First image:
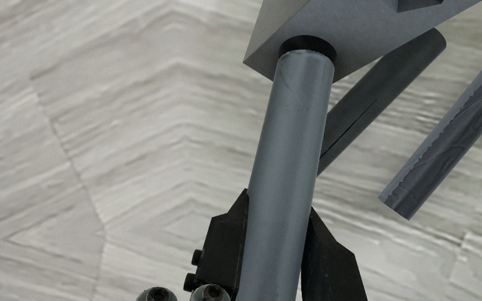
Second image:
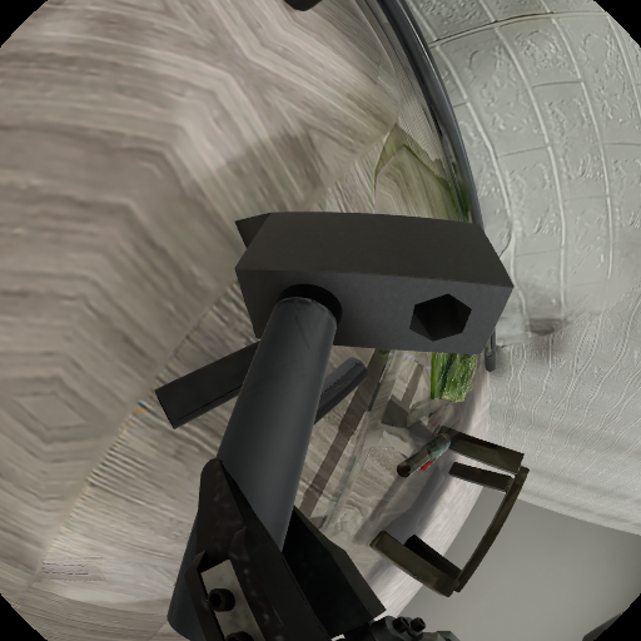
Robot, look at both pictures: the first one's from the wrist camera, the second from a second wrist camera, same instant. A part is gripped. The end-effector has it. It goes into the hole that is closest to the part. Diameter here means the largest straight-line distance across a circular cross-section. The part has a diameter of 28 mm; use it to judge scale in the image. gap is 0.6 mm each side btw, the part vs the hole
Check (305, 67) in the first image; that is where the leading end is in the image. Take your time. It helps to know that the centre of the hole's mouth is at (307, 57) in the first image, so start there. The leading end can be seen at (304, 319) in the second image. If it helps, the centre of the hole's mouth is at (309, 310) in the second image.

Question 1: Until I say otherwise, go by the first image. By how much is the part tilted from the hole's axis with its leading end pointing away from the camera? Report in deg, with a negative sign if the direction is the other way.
-5
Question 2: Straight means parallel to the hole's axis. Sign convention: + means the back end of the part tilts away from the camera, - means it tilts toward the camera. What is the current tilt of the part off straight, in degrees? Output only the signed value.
+5
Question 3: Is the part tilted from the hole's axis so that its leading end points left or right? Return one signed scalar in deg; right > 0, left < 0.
-1
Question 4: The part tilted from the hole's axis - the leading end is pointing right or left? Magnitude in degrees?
1° left
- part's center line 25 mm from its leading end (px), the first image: (296, 111)
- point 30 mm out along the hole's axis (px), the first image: (295, 107)
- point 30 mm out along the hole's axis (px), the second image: (294, 366)
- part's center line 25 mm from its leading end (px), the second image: (288, 369)
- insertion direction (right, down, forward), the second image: [0.15, -0.71, 0.69]
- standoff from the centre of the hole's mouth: 4.8 mm
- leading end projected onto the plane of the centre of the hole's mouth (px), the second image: (306, 312)
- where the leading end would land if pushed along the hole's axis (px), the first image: (307, 59)
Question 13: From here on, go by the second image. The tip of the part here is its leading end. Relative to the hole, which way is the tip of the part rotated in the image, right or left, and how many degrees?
Right, 2 degrees
